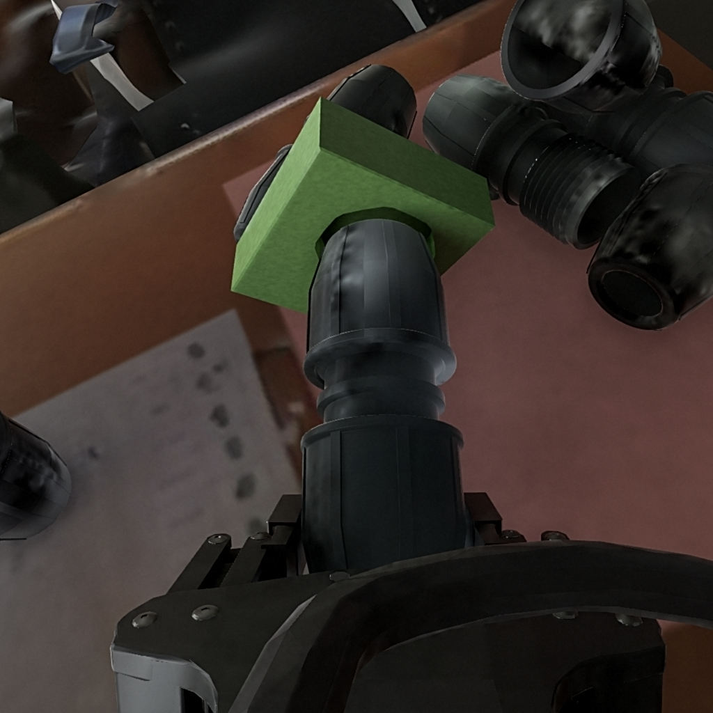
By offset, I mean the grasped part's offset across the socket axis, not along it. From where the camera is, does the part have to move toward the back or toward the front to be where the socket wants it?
back

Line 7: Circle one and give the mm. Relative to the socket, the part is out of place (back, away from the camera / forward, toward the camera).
Forward, toward the camera, 4 mm

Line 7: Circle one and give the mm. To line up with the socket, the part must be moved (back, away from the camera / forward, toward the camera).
Back, away from the camera, 4 mm

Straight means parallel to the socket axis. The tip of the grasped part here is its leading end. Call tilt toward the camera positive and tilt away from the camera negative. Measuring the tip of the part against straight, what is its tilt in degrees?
+5°

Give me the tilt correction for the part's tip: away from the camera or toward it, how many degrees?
Away from the camera, 5°

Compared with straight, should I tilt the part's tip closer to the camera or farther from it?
Farther from the camera.
